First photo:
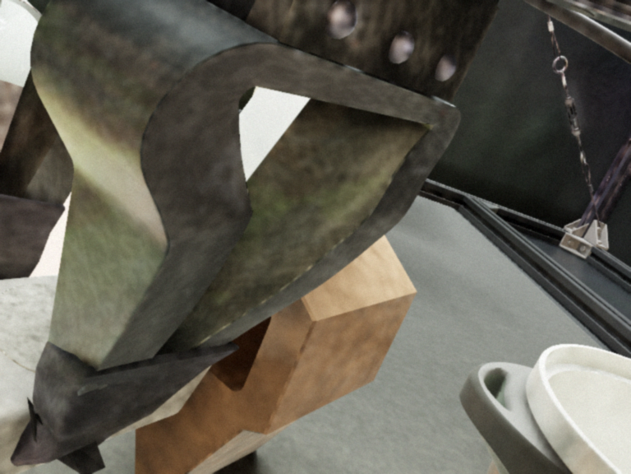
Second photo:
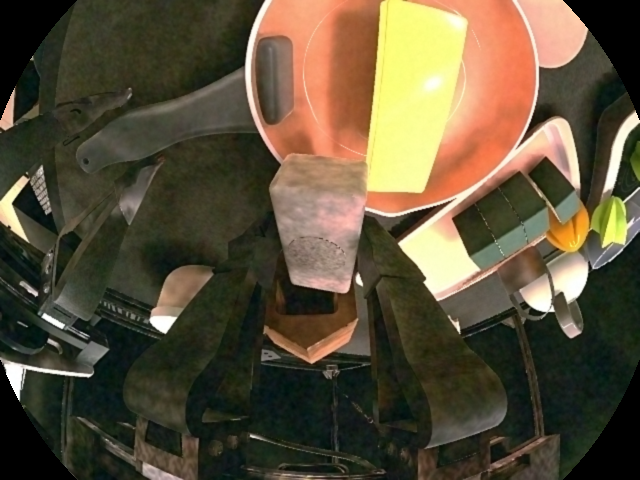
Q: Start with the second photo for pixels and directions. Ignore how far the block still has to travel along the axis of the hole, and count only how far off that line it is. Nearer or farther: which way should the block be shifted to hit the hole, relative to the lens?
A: Nearer

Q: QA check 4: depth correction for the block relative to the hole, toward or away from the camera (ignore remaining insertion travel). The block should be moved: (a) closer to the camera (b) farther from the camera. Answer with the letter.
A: a

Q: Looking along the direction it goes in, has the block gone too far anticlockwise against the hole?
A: No

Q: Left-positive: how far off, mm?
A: -9.0 mm

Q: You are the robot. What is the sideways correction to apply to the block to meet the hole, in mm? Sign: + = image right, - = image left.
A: -9.0 mm
